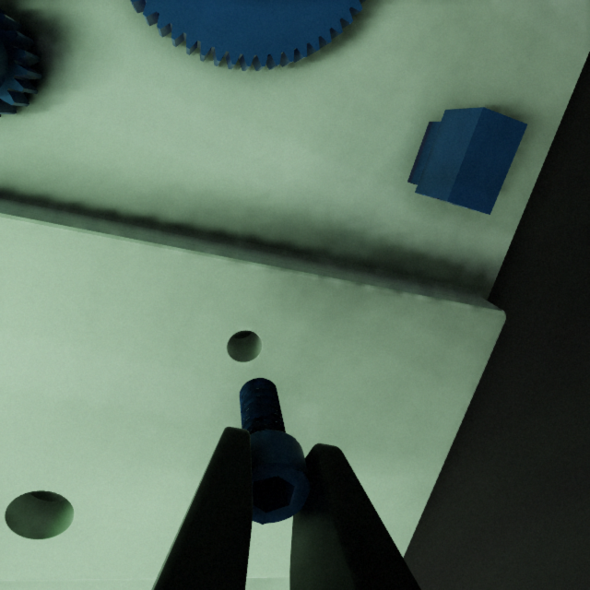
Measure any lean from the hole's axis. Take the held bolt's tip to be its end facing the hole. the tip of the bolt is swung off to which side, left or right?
right
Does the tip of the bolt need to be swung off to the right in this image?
No.
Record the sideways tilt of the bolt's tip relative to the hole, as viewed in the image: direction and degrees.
Right, 4°
